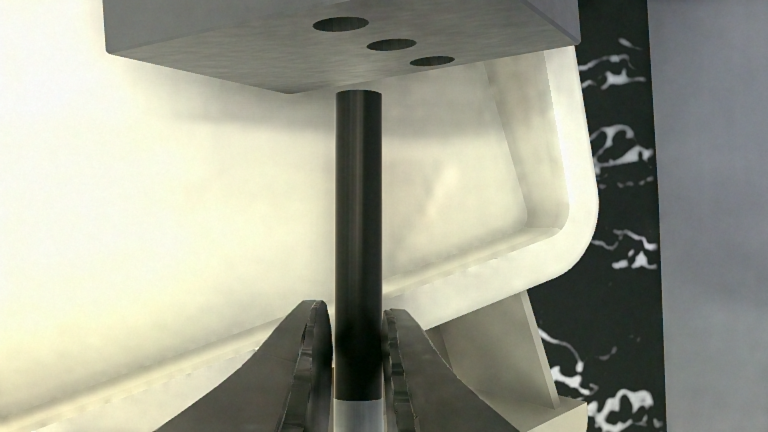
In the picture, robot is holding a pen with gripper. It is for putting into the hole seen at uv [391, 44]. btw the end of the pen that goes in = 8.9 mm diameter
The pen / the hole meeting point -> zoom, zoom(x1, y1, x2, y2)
zoom(210, 0, 500, 290)
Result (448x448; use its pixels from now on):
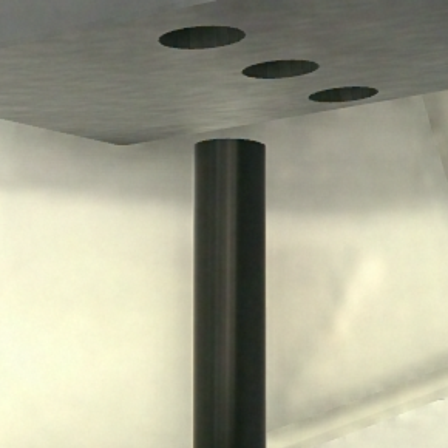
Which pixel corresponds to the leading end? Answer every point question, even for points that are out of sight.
[229, 146]
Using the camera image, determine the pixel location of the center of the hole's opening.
[280, 69]
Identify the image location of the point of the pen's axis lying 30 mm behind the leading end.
[229, 389]
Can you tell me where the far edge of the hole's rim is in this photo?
[280, 78]
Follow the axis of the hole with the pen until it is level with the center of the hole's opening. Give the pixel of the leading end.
[223, 70]
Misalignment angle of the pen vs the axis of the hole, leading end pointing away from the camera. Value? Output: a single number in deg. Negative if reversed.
+2
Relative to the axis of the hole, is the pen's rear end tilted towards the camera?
yes
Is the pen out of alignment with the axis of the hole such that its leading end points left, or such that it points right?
right
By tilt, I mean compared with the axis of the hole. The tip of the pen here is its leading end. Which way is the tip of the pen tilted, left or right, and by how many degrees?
Right, 4 degrees
